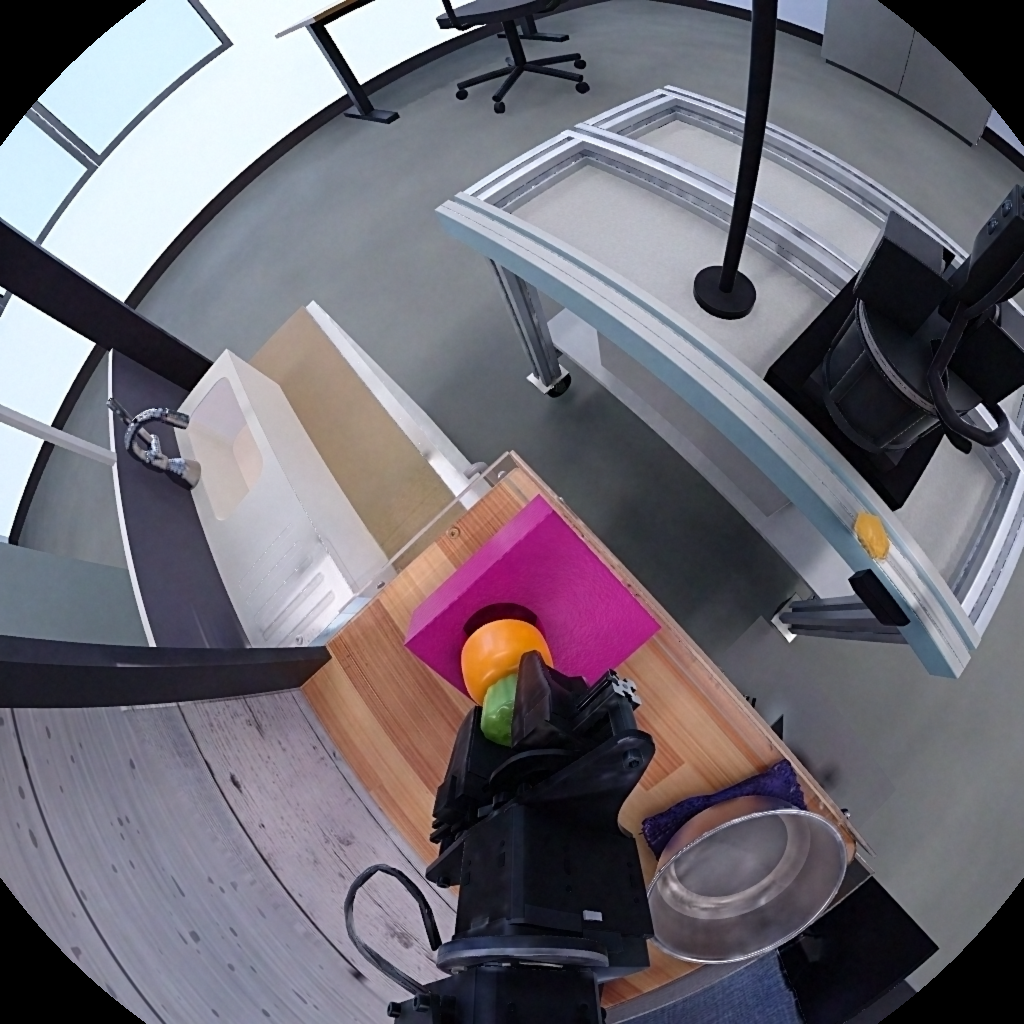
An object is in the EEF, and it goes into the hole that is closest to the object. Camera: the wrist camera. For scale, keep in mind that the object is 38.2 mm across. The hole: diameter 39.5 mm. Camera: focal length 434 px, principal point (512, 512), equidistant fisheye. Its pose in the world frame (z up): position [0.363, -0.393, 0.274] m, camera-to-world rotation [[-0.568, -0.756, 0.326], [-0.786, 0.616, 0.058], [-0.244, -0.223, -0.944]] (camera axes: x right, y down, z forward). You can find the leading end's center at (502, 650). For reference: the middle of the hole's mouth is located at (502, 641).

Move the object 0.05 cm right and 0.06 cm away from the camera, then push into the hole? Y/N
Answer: No. That move goes the wrong way. Swing the object's back end 4.7° left and 13.5° toward the camera, pivoting on its leading end. Move the object 0.05 cm right and 0.06 cm toward the camera. Then slide it straight in.
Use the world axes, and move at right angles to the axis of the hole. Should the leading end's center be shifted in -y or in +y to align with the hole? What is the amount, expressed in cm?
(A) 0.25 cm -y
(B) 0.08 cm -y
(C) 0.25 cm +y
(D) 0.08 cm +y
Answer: B
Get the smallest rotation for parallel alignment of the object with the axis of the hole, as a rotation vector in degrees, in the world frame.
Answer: [2, 14, 2]
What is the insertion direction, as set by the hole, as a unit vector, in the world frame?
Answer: [0.53, 0.00, -0.85]
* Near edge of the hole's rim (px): (497, 602)
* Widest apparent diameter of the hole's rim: 86 px
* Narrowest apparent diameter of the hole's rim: 74 px
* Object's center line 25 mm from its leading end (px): (514, 692)
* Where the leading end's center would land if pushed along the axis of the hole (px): (501, 642)
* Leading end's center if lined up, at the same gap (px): (503, 649)
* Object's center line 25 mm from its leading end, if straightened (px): (507, 682)
